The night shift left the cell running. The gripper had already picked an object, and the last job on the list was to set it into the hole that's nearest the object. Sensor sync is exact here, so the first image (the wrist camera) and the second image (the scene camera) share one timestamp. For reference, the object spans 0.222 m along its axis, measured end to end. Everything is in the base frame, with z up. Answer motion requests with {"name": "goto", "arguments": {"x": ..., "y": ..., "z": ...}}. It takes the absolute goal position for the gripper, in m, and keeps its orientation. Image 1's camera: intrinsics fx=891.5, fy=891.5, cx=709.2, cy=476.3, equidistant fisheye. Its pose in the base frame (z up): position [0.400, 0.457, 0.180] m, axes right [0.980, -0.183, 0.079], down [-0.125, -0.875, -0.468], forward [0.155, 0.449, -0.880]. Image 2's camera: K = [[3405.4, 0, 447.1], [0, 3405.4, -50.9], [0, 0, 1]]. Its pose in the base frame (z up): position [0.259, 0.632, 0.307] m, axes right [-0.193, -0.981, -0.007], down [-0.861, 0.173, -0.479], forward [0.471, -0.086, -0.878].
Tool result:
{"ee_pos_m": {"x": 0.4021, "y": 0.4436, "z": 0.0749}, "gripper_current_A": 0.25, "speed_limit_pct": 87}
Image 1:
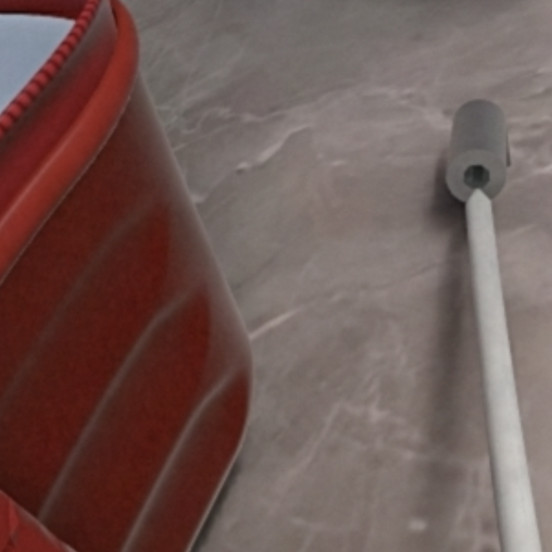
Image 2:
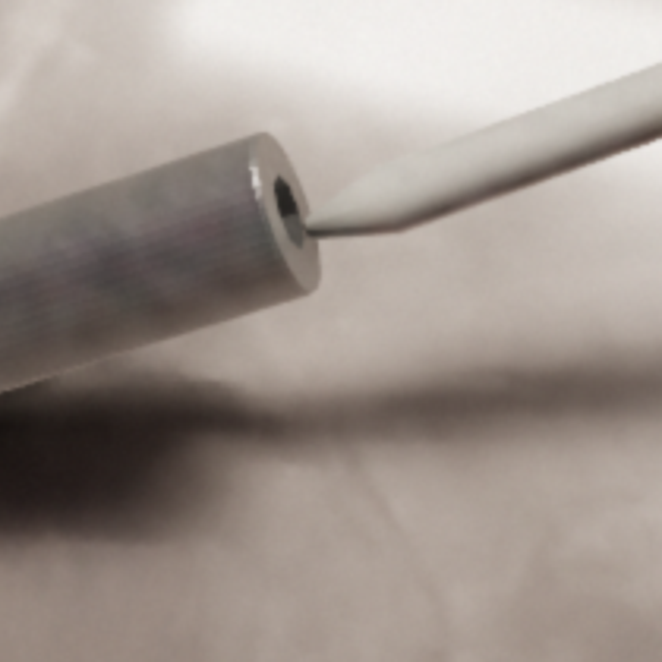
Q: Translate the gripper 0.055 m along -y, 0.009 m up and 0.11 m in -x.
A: {"name": "goto", "arguments": {"x": 0.2921, "y": 0.3886, "z": 0.0839}}
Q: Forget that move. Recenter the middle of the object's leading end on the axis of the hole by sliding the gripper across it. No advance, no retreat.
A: {"name": "goto", "arguments": {"x": 0.4024, "y": 0.4449, "z": 0.0789}}
